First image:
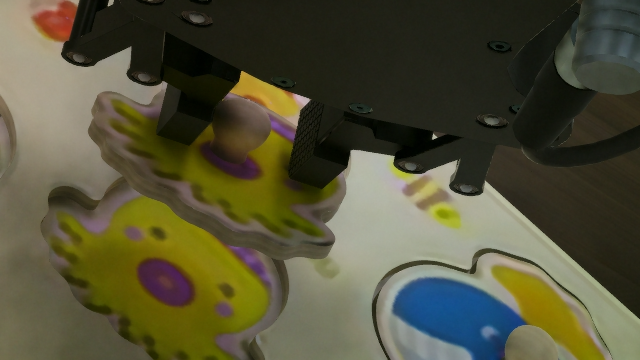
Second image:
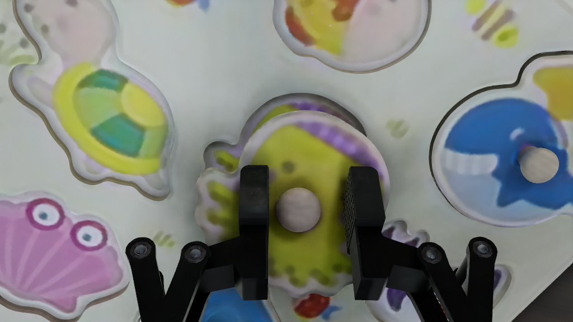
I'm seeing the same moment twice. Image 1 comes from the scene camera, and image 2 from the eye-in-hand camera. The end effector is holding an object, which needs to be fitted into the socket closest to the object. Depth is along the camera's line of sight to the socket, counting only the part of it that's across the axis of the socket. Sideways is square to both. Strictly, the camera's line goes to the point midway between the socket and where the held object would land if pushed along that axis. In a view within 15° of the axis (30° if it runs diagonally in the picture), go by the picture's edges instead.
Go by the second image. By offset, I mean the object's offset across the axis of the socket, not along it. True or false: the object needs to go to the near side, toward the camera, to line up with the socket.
False

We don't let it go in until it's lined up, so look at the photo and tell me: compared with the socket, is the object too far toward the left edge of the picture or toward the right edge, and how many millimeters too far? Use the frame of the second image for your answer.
Toward the left edge, 0.9 mm

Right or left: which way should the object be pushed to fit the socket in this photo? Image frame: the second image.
It should be pushed to the right.

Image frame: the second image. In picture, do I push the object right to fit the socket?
Yes

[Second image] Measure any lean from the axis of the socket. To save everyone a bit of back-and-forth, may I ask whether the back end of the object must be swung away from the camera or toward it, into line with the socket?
Away

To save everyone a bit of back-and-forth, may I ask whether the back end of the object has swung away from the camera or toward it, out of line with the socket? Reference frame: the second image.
Toward

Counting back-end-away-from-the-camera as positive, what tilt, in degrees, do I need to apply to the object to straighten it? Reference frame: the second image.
13.5 degrees
